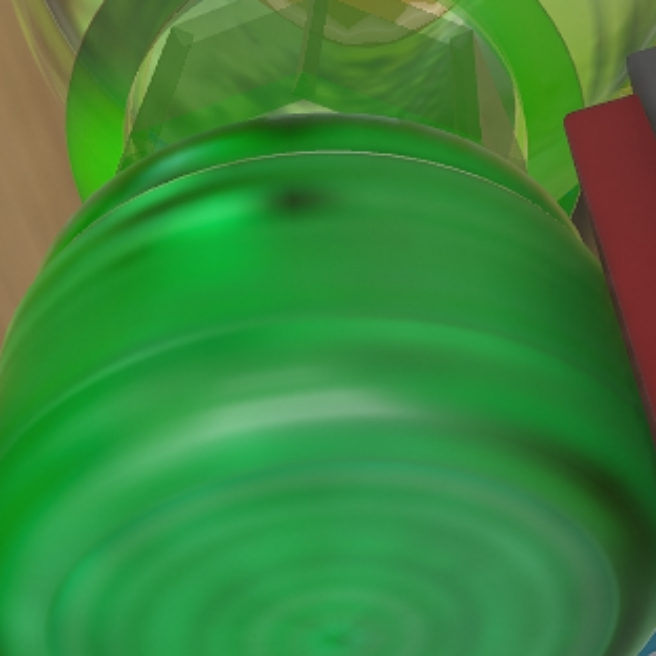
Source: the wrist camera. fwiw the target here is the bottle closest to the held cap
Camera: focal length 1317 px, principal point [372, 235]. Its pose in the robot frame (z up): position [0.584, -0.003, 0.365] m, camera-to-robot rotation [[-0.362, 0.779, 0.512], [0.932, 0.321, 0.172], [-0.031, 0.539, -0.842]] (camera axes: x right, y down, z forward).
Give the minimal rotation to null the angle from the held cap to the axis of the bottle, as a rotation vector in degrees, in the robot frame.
[9, -6, 0]

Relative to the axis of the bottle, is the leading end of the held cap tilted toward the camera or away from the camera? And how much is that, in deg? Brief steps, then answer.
If it were straight, the held cap would be seen about 37° from end-on
It's seen about 46° from end-on
Its rear end leans 46 - 37 = 9° away from the camera, so its leading end points toward the camera
Final answer: toward, 9 degrees

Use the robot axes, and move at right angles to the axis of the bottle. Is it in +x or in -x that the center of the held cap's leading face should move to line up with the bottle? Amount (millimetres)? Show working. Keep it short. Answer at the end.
Move right ≈ -0.7 mm, along [-0.25, 0.97, 0.00]
Move away from the camera ≈ 0.1 mm, along [0.97, 0.25, 0.00]
x: -0.7 × -0.25 + 0.1 × 0.97 = 0.3 mm
Final answer: +x, 0.3 mm

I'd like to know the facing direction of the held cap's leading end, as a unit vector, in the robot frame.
[-0.10, -0.15, -0.98]
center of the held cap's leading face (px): [316, 335]
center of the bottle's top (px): [309, 282]
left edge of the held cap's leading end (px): [29, 329]
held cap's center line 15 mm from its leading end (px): [333, 594]
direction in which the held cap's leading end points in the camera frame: [-0.08, -0.66, 0.75]
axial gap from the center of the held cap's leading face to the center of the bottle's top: 4.7 mm
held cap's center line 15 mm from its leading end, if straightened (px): [292, 559]
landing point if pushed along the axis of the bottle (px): [322, 282]
